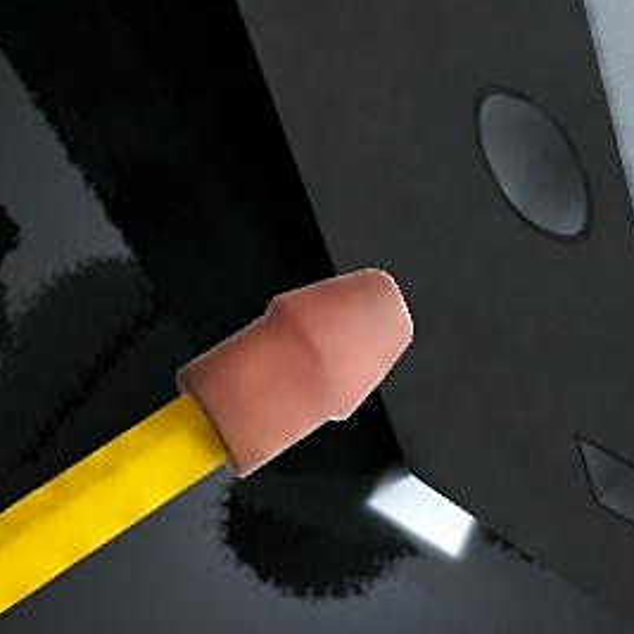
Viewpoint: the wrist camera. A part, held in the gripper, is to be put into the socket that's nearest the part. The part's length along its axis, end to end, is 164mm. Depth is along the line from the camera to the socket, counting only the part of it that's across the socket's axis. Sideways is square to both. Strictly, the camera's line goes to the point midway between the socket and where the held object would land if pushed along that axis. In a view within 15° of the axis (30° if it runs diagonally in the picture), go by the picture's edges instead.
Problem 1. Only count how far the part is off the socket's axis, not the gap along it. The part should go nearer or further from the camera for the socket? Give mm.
Nearer, 2.9 mm.
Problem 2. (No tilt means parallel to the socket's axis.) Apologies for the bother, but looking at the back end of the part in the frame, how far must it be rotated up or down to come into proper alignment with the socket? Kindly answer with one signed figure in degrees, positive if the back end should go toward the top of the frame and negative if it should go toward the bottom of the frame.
-3°
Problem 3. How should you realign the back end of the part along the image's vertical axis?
Tilt it down
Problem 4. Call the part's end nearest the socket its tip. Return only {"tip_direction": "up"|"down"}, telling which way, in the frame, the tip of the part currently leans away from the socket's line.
{"tip_direction": "down"}
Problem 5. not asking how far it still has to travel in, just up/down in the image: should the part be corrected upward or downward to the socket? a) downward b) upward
b
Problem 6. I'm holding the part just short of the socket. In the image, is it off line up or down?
down
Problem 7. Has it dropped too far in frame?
Yes
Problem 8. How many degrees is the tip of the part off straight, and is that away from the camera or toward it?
8°, toward the camera
